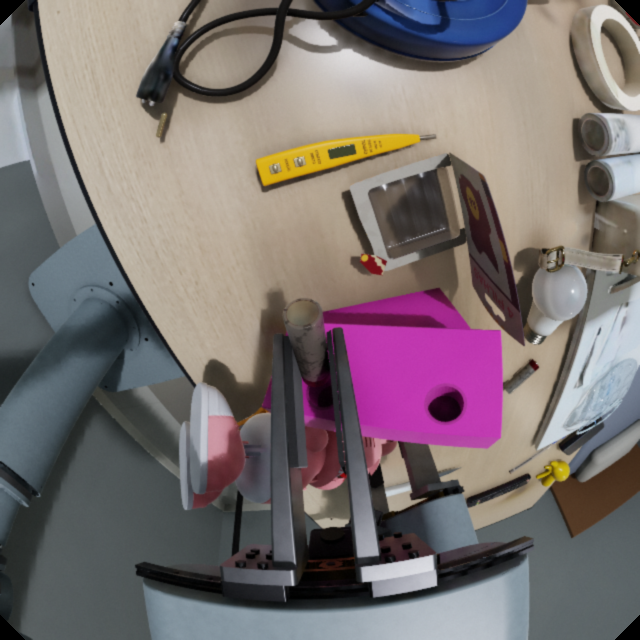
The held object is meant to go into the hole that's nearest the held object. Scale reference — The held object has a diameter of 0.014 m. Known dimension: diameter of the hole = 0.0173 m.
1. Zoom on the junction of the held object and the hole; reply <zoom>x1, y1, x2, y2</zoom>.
<zoom>240, 300, 380, 440</zoom>
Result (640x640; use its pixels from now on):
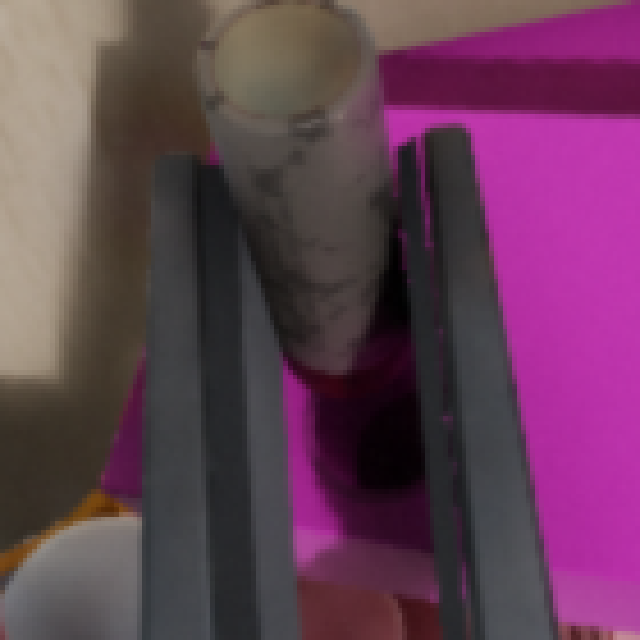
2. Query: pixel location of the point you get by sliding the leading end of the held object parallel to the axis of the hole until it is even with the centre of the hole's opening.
(380, 380)
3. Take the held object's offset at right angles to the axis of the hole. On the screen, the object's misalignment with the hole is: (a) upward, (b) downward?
(a) upward
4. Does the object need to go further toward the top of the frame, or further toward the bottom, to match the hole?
Further toward the bottom
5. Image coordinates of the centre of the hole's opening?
(387, 417)
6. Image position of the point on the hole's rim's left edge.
(314, 426)
